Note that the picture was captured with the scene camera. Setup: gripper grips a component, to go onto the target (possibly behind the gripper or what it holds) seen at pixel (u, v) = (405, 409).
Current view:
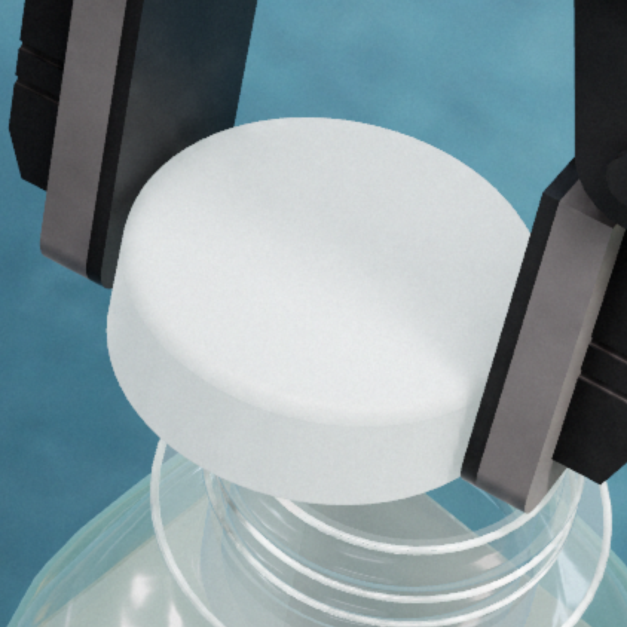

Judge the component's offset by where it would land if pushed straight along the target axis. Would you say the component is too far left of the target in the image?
Yes
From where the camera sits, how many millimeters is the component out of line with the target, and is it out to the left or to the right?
8.9 mm, to the left
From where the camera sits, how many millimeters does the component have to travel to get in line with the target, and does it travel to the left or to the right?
8.9 mm, to the right
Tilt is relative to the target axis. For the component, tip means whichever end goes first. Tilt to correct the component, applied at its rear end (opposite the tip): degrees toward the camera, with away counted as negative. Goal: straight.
5°
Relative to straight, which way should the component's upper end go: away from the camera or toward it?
Its upper end should go toward the camera.
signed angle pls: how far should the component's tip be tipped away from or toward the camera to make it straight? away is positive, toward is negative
+5°
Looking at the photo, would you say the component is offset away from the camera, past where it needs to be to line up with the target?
Yes
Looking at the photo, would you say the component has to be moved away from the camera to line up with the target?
No
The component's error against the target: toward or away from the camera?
Away
